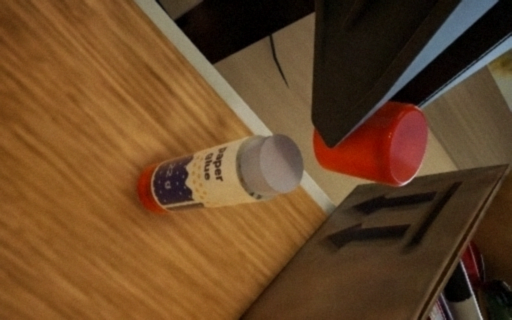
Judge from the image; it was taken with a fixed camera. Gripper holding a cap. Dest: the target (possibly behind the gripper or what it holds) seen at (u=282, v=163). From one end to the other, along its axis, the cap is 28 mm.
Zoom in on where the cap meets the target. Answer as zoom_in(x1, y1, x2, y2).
zoom_in(180, 30, 430, 280)
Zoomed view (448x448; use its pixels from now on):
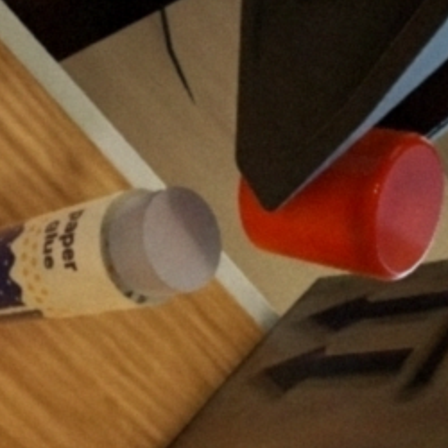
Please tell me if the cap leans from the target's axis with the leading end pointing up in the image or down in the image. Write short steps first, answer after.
Leading end at [281, 185]
20 mm back along its center line: [370, 201]
If it were straight, that would be at [367, 163]
The difference has a component of 38.0 px down in the image
At about 5.56 px/mm, that's 38.0 / 5.56 = 6.8 mm
Its back end leans asin(6.8 / 20) = 20° that way, so its leading end points up in the image
Answer: up
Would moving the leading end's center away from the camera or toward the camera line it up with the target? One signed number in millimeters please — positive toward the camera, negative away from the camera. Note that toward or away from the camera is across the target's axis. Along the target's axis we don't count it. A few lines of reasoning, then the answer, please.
Leading end at [281, 185], target at [183, 238]
Gap along the axis ≈ 18.7 mm
Pushed straight on, it lands at [214, 202]
Its miss has a component of 38.0 px away from the camera
Scale that way ≈ 3.37 px/mm
Offset = 38.0 / 3.37 = 11.3 mm
Answer: +11.3
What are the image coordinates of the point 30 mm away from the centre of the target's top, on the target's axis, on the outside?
[298, 213]
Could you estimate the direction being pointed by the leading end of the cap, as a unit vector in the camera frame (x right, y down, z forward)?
[-0.69, -0.19, 0.70]
